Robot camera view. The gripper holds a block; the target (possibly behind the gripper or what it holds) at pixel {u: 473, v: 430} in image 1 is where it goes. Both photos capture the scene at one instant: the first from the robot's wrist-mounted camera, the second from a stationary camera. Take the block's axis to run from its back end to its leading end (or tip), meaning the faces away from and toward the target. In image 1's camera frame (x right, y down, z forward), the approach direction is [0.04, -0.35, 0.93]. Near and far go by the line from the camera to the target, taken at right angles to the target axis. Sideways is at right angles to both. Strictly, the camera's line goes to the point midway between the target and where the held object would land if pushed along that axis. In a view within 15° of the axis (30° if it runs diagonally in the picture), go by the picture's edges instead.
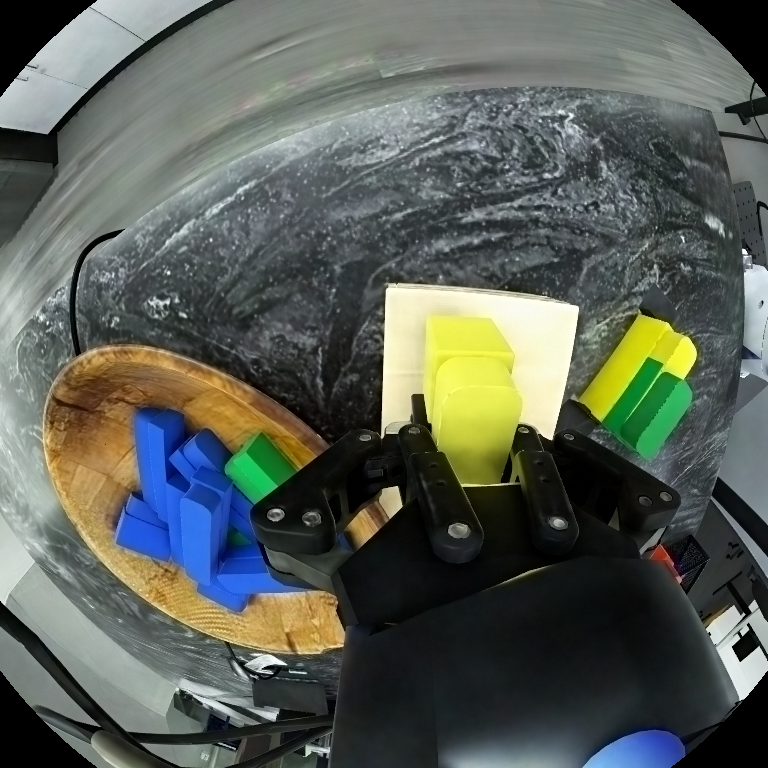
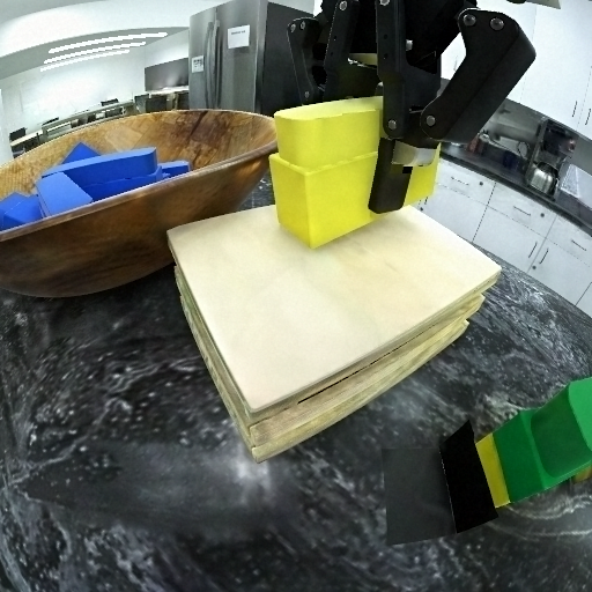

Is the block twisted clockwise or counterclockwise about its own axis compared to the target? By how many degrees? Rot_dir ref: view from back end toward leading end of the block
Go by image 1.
2 degrees counterclockwise
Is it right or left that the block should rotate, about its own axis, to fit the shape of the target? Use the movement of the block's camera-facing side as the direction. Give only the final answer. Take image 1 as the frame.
right
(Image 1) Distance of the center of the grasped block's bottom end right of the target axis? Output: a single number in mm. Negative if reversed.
-5.7
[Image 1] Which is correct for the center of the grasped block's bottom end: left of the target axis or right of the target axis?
left
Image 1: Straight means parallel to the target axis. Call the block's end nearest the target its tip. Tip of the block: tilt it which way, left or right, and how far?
5° to the left
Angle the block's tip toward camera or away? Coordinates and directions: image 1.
away
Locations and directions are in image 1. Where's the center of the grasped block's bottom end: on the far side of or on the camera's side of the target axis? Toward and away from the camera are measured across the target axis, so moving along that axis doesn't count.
camera's side
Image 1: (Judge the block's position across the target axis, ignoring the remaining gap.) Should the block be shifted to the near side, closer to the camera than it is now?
No
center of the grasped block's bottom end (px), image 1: (451, 400)
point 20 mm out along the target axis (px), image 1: (481, 447)
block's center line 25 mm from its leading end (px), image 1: (457, 430)
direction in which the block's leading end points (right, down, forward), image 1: [0.05, -0.52, 0.85]
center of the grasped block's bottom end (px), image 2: (363, 204)
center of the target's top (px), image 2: (350, 243)
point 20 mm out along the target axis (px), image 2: (358, 207)
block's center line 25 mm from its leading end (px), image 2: (365, 164)
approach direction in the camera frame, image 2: [-0.08, 0.74, 0.67]
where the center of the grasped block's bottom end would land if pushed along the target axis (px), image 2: (360, 220)
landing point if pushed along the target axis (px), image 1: (448, 393)
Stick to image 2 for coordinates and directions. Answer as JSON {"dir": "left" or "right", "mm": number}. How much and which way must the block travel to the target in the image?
{"dir": "left", "mm": 2.5}
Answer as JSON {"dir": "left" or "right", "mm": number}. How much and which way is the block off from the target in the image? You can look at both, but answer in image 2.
{"dir": "right", "mm": 2.5}
